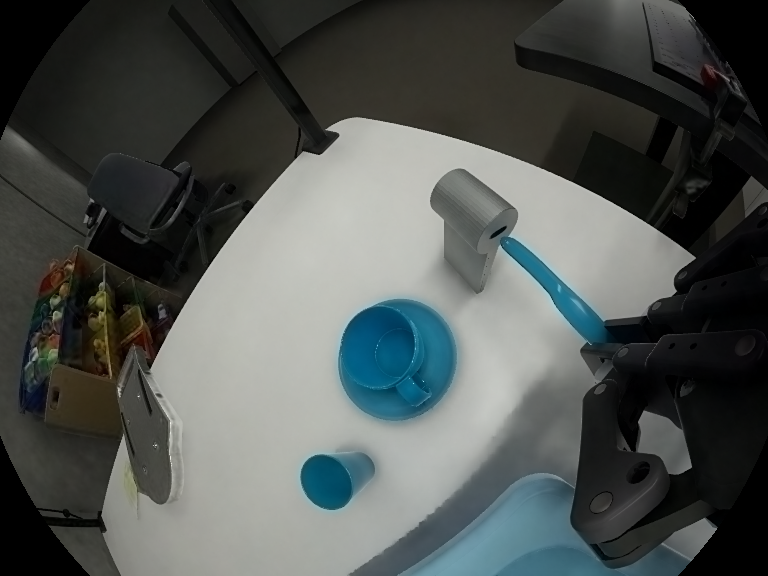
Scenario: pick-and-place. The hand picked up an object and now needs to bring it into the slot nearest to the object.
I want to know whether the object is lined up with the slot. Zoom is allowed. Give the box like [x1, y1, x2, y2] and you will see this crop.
[460, 210, 560, 310]
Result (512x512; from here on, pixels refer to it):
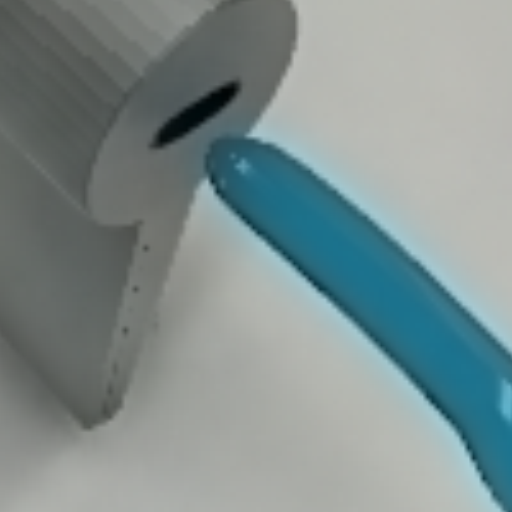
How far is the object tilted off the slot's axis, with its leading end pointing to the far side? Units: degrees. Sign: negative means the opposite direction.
7
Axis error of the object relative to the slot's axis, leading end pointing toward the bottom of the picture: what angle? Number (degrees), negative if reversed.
2
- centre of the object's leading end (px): (217, 143)
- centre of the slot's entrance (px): (197, 114)
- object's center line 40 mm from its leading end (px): (460, 366)
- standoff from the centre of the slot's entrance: 3.7 mm
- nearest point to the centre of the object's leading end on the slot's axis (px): (219, 134)
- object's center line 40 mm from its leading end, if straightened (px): (457, 382)
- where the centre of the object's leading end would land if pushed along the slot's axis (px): (195, 123)
